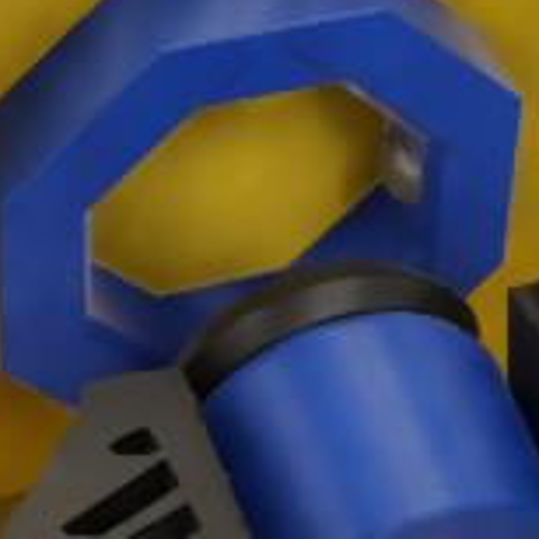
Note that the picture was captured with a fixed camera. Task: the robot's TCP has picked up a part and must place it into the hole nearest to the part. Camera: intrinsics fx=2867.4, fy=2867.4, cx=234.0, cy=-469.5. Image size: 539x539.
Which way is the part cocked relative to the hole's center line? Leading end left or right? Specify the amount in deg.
Right, 3°

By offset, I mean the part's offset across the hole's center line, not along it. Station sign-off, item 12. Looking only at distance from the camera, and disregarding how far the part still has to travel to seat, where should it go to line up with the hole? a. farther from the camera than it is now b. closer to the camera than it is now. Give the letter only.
b

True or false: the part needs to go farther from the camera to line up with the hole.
False

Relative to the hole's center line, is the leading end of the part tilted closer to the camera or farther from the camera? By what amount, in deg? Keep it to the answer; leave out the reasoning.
Closer, 7°

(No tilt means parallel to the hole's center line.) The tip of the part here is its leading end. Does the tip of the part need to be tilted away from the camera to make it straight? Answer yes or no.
yes
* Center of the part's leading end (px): (307, 356)
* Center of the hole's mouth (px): (261, 239)
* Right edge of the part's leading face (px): (455, 290)
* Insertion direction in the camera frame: [-0.31, -0.50, 0.81]
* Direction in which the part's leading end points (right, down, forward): [-0.31, -0.60, 0.74]
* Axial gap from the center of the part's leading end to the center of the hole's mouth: 7 mm
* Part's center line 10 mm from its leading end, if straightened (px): (361, 474)
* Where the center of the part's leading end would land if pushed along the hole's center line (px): (271, 276)
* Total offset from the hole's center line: 4 mm
